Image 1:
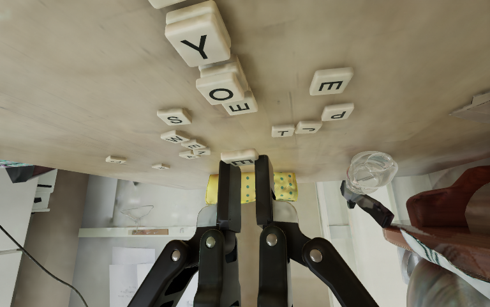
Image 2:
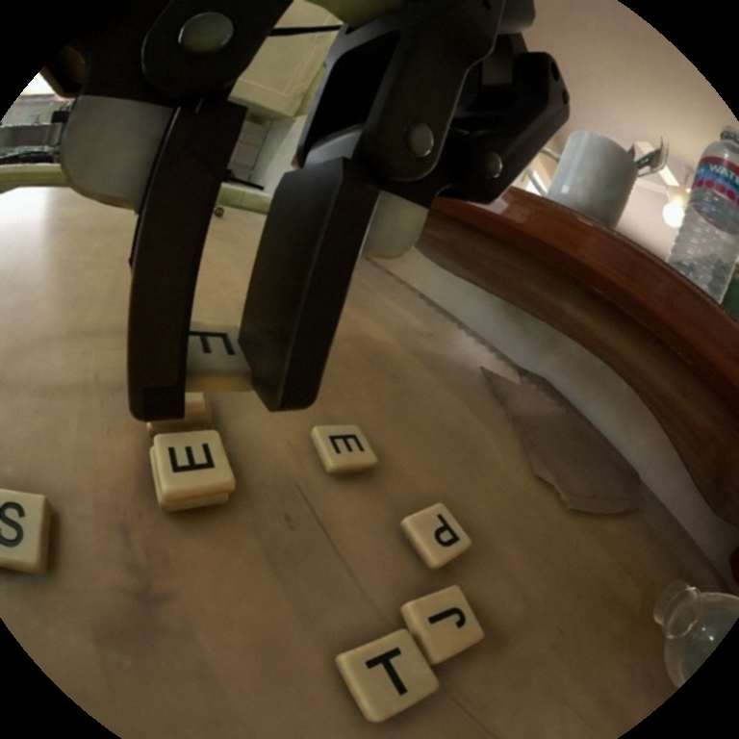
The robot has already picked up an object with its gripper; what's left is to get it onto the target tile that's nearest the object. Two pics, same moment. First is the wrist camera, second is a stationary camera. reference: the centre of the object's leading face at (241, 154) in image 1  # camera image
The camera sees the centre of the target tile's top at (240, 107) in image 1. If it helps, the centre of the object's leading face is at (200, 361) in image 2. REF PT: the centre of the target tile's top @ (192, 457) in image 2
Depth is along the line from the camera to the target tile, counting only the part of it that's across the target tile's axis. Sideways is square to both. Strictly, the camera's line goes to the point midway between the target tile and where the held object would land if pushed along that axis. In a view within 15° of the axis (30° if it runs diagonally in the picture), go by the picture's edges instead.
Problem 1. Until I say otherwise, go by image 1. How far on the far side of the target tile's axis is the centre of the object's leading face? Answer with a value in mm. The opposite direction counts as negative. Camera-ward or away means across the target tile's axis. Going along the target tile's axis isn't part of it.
-0.3
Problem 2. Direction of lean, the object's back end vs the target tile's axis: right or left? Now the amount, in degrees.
Right, 1.4°
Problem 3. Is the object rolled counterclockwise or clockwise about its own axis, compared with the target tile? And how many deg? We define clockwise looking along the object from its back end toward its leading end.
Clockwise, 0.4°
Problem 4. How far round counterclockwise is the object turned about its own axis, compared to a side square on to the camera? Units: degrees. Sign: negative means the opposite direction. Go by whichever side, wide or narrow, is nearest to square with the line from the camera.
14.2
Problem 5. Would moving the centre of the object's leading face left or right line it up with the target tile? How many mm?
Left, 0.2 mm
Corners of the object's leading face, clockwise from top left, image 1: (220, 152), (254, 147), (261, 156), (231, 160)
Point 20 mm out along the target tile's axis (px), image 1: (240, 139)
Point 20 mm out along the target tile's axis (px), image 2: (195, 398)
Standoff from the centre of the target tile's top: 29.4 mm
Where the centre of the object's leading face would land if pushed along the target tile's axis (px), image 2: (193, 456)
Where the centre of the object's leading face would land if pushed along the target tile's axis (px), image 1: (240, 107)
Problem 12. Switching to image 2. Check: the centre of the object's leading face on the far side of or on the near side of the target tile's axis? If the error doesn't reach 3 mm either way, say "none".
none
